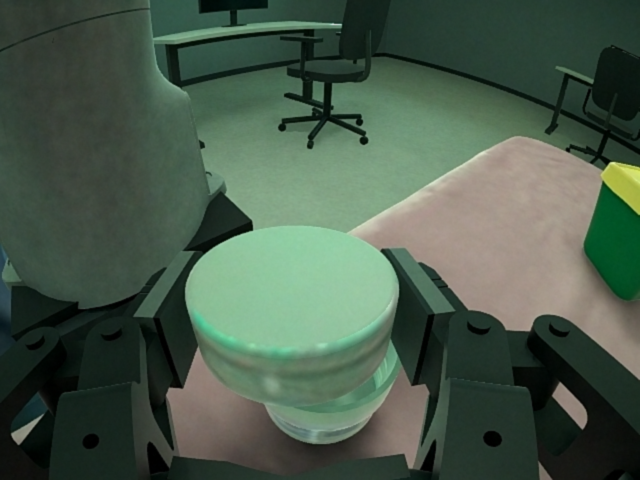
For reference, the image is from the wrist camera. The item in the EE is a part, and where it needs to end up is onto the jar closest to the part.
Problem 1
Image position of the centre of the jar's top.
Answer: (324, 336)

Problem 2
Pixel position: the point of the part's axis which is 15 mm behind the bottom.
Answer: (291, 286)

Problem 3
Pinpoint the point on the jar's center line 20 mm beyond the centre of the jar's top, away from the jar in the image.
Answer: (327, 296)

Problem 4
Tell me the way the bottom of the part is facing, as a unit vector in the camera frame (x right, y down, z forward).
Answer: [-0.02, 0.88, 0.48]

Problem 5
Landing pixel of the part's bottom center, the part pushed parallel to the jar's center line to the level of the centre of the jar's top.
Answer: (294, 341)

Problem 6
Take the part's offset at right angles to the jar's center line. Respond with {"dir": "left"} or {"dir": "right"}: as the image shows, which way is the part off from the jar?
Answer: {"dir": "left"}

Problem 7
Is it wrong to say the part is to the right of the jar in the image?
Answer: Yes

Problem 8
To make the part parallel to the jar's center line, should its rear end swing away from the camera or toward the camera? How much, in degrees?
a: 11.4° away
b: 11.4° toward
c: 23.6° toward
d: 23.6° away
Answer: b

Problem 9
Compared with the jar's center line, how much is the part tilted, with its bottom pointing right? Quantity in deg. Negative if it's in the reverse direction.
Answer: 0.9

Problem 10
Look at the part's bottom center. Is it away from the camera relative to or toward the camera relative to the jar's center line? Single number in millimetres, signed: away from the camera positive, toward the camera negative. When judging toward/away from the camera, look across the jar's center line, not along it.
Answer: -1.8

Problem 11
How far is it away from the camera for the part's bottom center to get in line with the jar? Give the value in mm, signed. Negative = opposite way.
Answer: 1.8
